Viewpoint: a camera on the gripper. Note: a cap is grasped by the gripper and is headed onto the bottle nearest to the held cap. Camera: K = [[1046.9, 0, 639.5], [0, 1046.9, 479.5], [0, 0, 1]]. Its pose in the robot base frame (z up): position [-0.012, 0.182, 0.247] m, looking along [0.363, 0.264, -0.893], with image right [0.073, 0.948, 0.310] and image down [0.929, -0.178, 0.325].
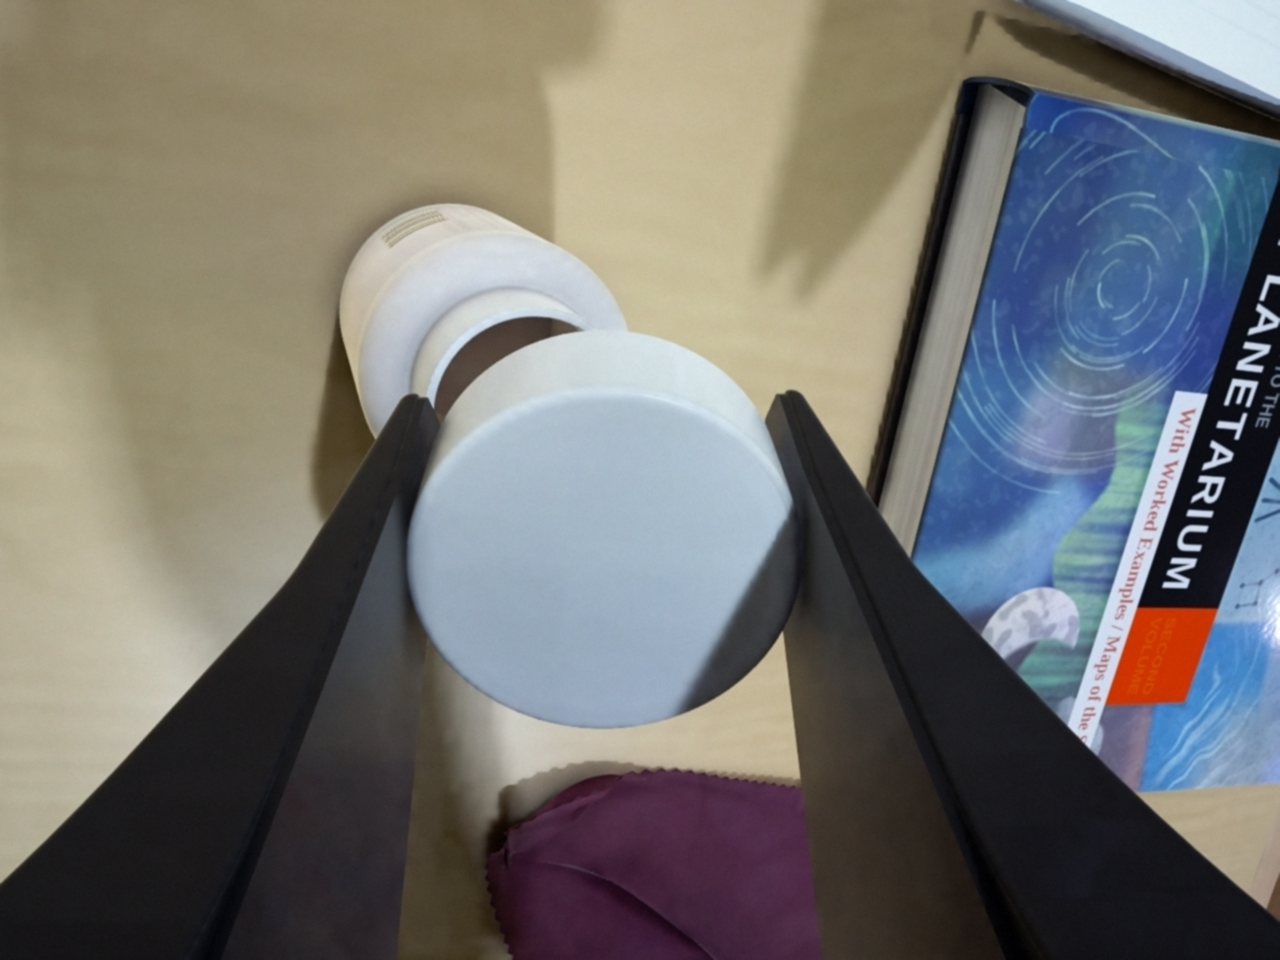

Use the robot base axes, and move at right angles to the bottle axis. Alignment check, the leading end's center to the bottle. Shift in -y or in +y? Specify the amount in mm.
-y, 0.5 mm
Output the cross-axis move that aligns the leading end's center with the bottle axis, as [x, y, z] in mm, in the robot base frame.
[-0.1, -0.5, 0.0]
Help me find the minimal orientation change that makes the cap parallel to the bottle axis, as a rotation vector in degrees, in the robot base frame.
[-16, -5, 0]
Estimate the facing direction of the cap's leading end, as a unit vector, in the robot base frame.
[-0.08, 0.28, -0.96]
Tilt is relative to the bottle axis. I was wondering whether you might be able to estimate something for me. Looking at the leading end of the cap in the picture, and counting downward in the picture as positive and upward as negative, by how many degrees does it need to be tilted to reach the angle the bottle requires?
+6°
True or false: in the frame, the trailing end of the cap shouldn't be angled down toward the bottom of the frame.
True
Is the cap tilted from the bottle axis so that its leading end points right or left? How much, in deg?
right, 16 degrees
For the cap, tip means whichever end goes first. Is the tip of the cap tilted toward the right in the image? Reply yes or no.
yes
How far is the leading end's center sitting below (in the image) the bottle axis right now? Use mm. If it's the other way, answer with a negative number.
0.1
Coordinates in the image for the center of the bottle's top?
[531, 413]
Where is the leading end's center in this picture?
[604, 498]
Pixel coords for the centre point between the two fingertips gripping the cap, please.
[595, 405]
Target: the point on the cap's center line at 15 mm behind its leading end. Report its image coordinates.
[605, 558]
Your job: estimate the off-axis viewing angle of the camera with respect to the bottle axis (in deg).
20 degrees
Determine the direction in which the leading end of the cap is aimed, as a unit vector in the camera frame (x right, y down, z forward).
[-0.04, -0.44, 0.90]
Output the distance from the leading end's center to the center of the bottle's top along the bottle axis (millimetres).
39.7 mm
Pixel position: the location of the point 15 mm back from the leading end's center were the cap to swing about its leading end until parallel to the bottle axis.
[641, 543]
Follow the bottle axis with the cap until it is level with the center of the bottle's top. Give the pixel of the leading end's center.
[534, 413]
